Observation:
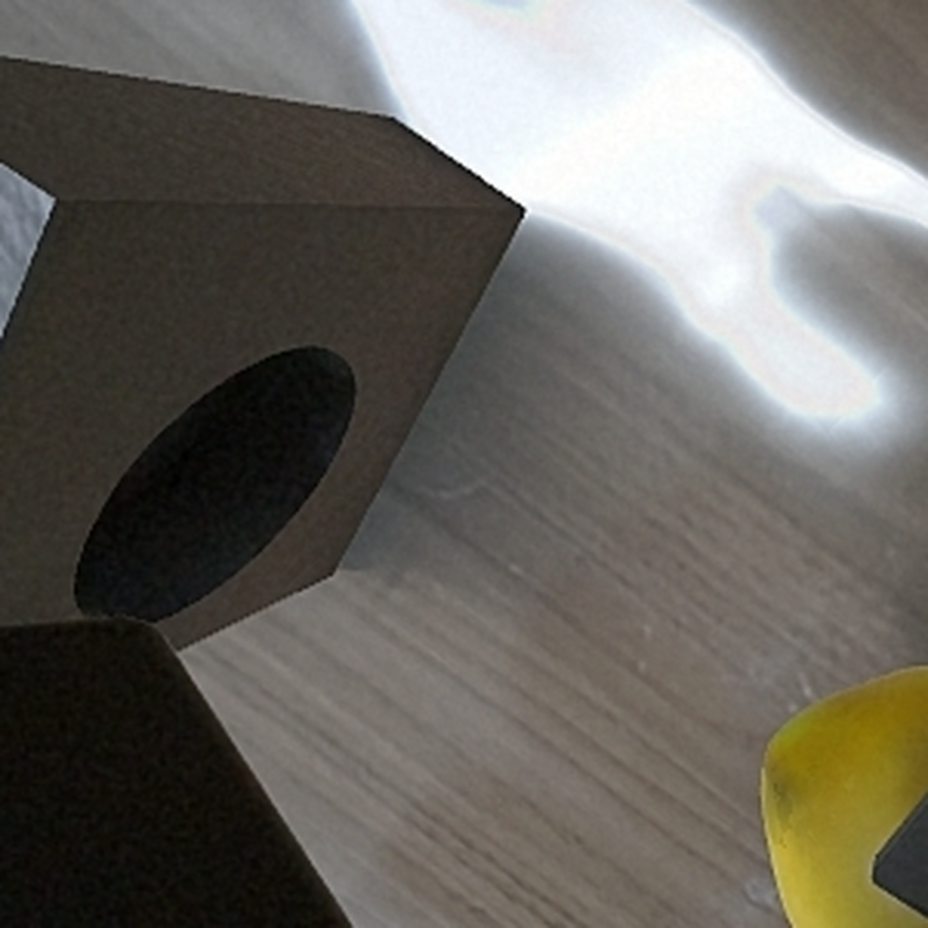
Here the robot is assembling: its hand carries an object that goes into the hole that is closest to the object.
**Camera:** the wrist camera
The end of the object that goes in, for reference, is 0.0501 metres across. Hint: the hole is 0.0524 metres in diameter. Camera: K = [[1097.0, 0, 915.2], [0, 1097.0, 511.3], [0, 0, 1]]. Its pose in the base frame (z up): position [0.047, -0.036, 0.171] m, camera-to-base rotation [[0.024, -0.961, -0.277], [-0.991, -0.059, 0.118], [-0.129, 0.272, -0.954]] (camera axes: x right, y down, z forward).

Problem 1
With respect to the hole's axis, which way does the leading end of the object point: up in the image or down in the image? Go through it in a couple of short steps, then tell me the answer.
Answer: Leading end at (770, 743)
20 mm back along its center line: (877, 801)
If it were straight, that would be at (876, 814)
The difference has a component of 12.4 px up in the image
At about 6.49 px/mm, that's 12.4 / 6.49 = 1.9 mm
Its rear end leans asin(1.9 / 20) = 5° that way, so its leading end points down in the image
Answer: down
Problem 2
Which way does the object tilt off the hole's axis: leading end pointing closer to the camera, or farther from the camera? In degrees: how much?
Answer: closer, 9°
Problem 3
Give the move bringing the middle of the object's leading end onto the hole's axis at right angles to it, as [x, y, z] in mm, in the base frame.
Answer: [-11.5, 7.3, 2.9]
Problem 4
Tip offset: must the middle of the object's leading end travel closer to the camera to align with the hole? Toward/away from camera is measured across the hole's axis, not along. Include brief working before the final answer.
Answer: Leading end at (770, 743), hole at (230, 488)
Gap along the axis ≈ 90.3 mm
Pushed straight in, it lands at (277, 413)
Its miss has a component of 15.2 px closer to the camera
Scale that way ≈ 3.01 px/mm
Offset = 15.2 / 3.01 = 5.0 mm
Answer: no
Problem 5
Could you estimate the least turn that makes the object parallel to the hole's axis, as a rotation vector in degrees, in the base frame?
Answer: [-9, 6, 1]
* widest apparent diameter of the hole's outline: 368 px
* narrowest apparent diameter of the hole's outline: 155 px
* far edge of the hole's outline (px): (290, 521)
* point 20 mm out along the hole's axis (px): (341, 561)
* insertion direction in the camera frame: [-0.82, -0.57, -0.05]
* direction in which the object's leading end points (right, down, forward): [-0.83, -0.51, -0.23]
